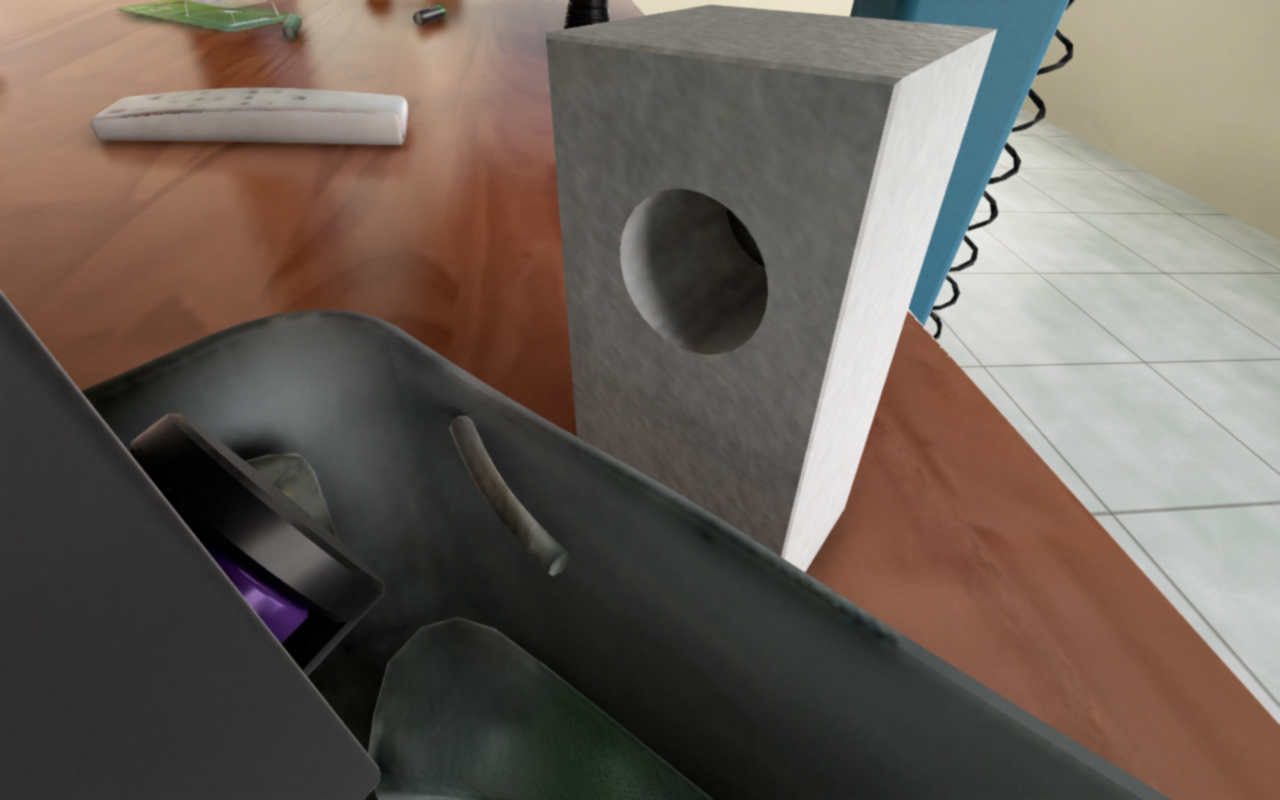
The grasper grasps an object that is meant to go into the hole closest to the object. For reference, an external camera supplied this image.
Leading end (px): (288, 502)
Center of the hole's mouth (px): (688, 277)
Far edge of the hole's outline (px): (637, 309)
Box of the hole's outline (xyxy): [620, 189, 768, 354]
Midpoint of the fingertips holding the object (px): (110, 757)
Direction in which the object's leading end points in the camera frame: [0.59, -0.69, 0.41]
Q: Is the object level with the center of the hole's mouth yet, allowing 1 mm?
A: No
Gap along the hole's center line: 57.0 mm
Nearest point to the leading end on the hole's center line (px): (315, 534)
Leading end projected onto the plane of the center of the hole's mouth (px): (673, 258)
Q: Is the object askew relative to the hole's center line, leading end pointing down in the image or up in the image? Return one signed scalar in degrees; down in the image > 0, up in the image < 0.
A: -11.0
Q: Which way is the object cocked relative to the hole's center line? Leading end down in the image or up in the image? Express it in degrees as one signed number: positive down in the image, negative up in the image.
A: -11.0
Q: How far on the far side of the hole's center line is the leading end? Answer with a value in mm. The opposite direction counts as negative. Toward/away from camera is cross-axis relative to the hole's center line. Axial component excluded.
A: 0.5
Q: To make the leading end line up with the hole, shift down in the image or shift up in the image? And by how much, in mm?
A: Down, 3.4 mm
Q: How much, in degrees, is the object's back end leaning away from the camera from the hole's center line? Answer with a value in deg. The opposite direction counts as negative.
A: 13.0
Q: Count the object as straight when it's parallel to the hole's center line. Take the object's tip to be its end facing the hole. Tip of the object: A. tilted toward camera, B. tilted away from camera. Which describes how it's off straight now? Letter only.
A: A
